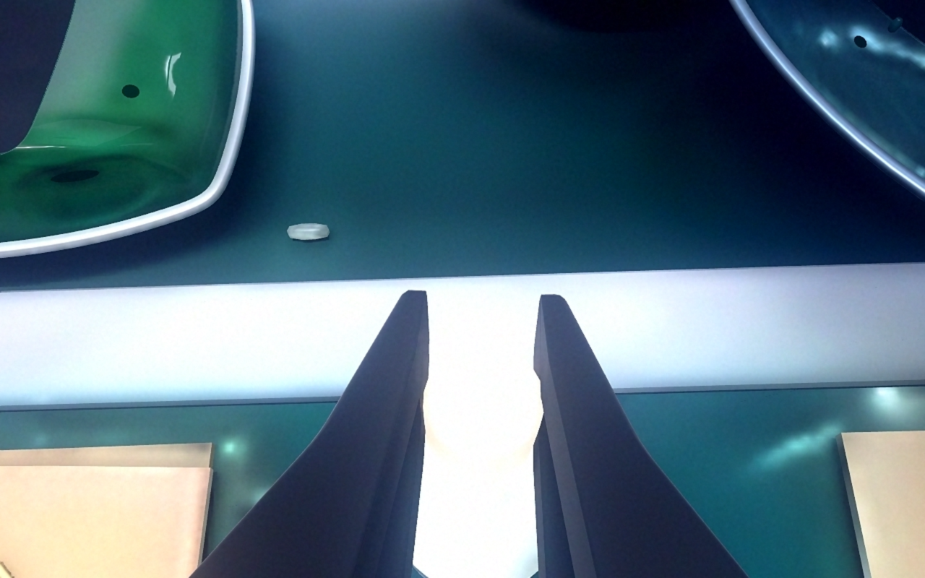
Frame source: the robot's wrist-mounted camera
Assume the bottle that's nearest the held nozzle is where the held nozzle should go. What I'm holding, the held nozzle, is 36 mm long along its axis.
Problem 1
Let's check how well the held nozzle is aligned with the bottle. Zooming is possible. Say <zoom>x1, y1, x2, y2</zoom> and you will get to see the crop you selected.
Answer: <zoom>320, 288, 610, 578</zoom>
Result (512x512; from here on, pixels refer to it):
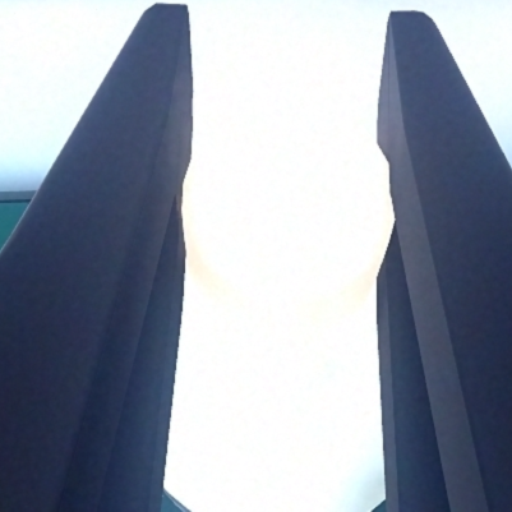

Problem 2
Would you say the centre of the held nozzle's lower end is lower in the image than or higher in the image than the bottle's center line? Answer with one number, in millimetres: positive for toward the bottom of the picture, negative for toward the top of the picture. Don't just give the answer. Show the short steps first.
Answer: Lower end at [282, 249], bottle at [282, 308]
Gap along the axis ≈ 39.6 mm
Pushed straight on, it lands at [283, 340]
Its miss has a component of 31.6 px toward the bottom of the picture
Scale that way ≈ 8.69 px/mm
Offset = 31.6 / 8.69 = 3.6 mm
Final answer: 3.6

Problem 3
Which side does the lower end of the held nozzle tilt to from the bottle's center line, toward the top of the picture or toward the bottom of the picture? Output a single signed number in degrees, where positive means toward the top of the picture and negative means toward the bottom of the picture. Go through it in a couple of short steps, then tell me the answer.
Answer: Lower end at [282, 249]
30 mm back along its center line: [282, 150]
If it were straight, that would be at [281, 131]
The difference has a component of 18.4 px toward the bottom of the picture
At about 14.0 px/mm, that's 18.4 / 14.0 = 1.3 mm
Its top leans asin(1.3 / 30) = 2° that way, so its lower end points toward the top of the picture
Final answer: 2

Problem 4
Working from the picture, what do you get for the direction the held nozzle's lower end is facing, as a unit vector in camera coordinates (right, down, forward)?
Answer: [0.02, 0.40, 0.92]

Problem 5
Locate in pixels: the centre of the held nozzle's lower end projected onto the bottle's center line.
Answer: [281, 209]
